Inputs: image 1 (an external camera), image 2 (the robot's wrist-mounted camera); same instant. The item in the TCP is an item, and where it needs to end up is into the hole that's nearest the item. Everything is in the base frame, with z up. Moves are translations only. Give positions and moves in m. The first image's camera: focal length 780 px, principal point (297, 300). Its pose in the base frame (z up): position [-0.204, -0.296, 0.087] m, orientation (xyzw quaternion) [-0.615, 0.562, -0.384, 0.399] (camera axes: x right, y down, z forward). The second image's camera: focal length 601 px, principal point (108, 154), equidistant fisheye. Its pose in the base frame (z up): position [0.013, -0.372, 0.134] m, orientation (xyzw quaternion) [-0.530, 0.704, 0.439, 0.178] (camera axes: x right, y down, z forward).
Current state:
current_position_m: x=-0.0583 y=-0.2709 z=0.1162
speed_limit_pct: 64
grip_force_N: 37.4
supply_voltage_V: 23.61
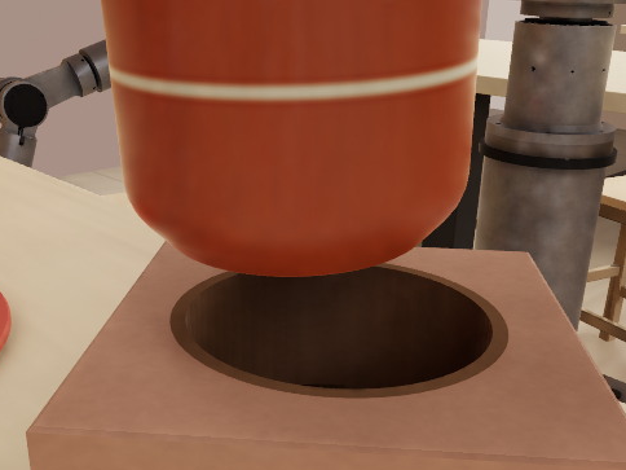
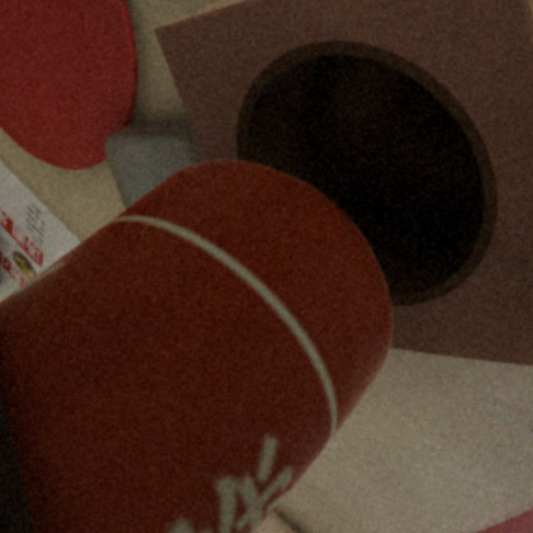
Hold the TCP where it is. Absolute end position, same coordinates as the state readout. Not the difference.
x=-0.0583 y=-0.2709 z=0.1162
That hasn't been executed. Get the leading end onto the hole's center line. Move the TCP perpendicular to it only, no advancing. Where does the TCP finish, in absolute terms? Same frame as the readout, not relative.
x=-0.0500 y=-0.2799 z=0.1162
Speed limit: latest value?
64%
